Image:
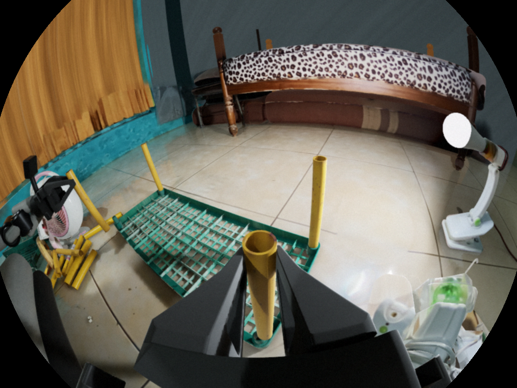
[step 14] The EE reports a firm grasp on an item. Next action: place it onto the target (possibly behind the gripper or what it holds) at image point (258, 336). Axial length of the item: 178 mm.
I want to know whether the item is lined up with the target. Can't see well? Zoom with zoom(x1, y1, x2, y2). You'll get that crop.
zoom(220, 288, 320, 388)
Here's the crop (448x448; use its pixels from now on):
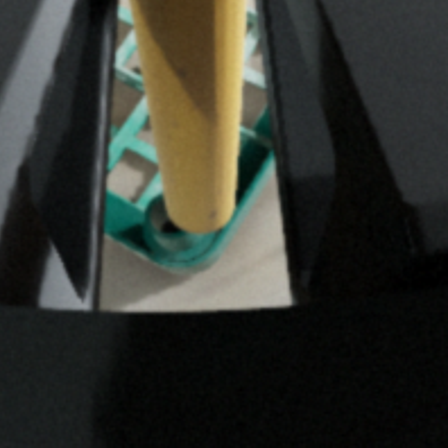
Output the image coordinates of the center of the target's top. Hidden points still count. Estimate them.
(170, 215)
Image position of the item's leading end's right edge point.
(234, 203)
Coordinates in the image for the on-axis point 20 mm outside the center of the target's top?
(161, 201)
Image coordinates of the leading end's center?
(200, 204)
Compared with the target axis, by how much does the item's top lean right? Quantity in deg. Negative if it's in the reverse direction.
+4.6
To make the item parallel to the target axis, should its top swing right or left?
left
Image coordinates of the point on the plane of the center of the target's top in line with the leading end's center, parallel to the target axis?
(201, 207)
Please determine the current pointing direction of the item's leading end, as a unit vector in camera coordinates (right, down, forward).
[0.04, 0.86, 0.51]
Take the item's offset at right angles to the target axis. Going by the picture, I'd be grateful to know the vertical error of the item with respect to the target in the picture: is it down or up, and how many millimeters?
Up, 2.3 mm
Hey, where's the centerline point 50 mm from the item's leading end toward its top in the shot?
(197, 150)
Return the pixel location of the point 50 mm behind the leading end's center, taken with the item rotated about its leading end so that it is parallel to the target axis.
(180, 162)
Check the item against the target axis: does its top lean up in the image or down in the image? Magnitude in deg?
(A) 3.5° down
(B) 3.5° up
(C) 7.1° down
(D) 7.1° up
B
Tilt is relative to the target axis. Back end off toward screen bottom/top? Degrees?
Toward screen top, 3.5°
